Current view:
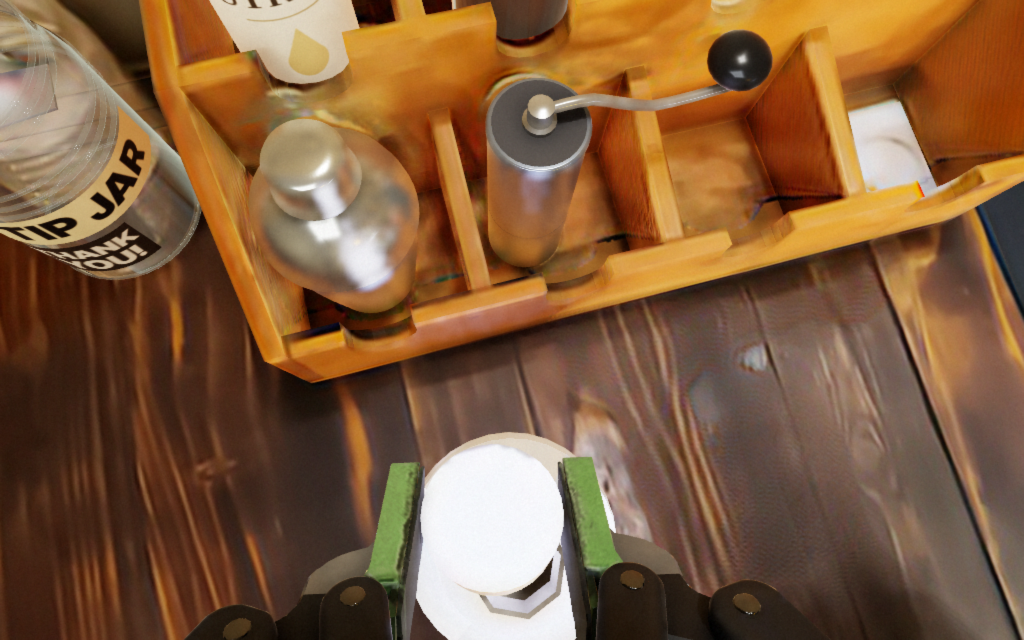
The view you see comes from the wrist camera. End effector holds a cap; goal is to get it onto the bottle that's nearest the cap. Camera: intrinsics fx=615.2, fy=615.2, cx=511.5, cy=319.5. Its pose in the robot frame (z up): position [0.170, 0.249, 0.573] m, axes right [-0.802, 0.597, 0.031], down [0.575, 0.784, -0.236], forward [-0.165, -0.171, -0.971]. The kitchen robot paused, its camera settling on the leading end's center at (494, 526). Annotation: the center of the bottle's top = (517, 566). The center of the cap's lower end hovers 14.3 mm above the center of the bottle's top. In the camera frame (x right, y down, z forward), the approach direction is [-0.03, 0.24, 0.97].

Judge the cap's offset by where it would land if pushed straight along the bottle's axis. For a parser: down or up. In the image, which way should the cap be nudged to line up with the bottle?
down
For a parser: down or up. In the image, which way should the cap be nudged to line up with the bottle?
down
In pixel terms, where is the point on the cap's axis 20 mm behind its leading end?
(492, 513)
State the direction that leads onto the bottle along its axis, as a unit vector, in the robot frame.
[0.00, 0.00, -1.00]
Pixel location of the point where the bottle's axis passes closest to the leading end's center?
(519, 575)
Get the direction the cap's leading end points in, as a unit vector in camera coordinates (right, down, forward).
[0.00, 0.45, 0.90]
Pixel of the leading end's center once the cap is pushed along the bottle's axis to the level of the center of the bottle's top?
(493, 521)
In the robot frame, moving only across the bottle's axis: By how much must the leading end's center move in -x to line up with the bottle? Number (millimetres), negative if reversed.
-1.8
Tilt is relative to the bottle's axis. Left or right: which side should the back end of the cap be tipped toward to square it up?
Right
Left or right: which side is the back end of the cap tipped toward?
Left
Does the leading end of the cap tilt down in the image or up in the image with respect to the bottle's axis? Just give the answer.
Down
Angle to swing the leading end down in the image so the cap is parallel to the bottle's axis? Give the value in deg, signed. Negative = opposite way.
-12.8
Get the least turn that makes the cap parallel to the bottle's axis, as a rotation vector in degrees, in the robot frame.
[-11, 6, 0]
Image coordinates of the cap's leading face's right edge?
(558, 525)
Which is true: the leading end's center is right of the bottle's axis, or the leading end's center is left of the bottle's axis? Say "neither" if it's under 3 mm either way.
Left
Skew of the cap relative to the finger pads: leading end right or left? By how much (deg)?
Right, 1.2°
